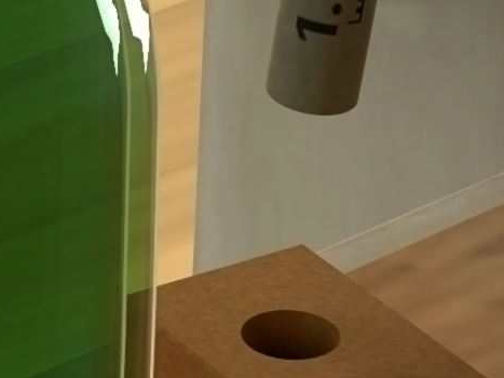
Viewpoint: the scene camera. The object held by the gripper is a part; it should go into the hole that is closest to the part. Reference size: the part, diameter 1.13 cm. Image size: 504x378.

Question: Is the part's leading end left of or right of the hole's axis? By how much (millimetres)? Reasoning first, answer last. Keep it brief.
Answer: Bottom at [311, 94], hole at [290, 334]
Gap along the axis ≈ 29.8 mm
Pushed straight in, it lands at [295, 314]
Its miss has a component of 3.7 px right
Scale that way ≈ 8.27 px/mm
Offset = 3.7 / 8.27 = 0.4 mm
So: 0.4 mm right
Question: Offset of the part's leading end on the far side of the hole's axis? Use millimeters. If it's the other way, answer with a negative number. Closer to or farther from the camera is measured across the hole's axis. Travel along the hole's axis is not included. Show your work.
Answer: Bottom at [311, 94], hole at [290, 334]
Gap along the axis ≈ 29.8 mm
Pushed straight in, it lands at [295, 314]
Its miss has a component of 20.7 px farther from the camera
Scale that way ≈ 4.1 px/mm
Offset = 20.7 / 4.1 = 5.0 mm
So: 5.0
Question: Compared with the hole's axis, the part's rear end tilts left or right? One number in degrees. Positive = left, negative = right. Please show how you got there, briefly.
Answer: Bottom at [311, 94]
10 mm back along its center line: [325, 18]
If it were straight, that would be at [316, 17]
The difference has a component of 8.7 px right
At about 8.61 px/mm, that's 8.7 / 8.61 = 1.0 mm
Its rear end leans asin(1.0 / 10) = 6° that way, so its bottom points left
So: -6
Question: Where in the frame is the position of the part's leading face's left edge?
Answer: [264, 86]
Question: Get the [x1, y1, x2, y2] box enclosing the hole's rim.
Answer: [240, 310, 340, 359]
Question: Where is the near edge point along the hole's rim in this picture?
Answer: [288, 359]
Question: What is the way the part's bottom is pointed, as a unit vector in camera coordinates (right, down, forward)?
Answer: [-0.13, 0.84, 0.52]
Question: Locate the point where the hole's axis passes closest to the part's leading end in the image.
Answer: [306, 113]
